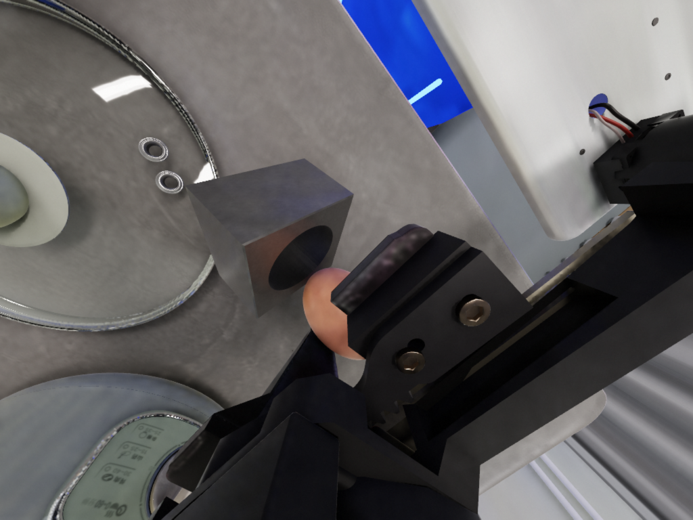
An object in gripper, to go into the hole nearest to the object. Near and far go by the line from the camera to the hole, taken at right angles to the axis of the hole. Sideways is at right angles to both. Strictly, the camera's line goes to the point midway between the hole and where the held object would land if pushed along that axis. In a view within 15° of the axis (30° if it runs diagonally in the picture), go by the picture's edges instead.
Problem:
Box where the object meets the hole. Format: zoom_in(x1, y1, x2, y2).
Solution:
zoom_in(250, 210, 380, 340)
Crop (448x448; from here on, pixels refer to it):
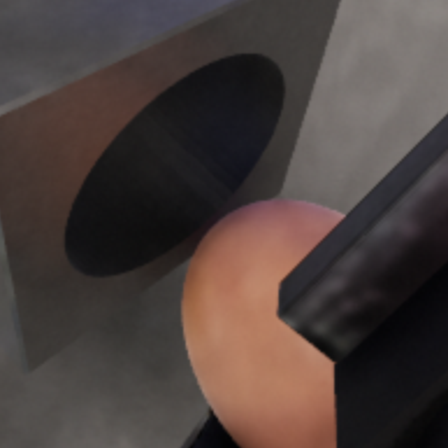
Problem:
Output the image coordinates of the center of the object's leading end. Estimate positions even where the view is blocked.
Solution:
(225, 225)
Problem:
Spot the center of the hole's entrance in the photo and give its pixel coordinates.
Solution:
(186, 170)
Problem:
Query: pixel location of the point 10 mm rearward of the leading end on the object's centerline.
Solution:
(255, 263)
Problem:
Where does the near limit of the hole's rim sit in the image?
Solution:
(132, 118)
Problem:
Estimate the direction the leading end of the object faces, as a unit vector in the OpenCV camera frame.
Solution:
[-0.62, -0.69, 0.37]
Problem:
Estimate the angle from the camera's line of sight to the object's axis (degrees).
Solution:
66.0
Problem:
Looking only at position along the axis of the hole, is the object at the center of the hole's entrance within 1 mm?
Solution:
yes
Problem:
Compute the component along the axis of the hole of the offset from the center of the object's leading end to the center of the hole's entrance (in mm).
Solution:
1.0
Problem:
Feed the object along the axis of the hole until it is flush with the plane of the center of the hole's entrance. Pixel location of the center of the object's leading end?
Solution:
(222, 222)
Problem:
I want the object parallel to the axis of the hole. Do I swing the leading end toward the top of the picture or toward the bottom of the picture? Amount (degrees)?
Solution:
7.6 degrees down
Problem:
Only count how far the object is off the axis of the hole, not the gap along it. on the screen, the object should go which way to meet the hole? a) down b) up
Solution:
b
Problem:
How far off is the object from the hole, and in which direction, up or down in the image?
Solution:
2.2 mm down
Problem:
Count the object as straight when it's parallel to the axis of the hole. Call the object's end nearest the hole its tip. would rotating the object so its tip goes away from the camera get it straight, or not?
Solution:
no
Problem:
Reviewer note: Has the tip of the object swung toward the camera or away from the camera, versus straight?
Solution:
The tip has swung 4.3° away from the camera.
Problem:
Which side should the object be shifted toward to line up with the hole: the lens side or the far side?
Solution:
the lens side
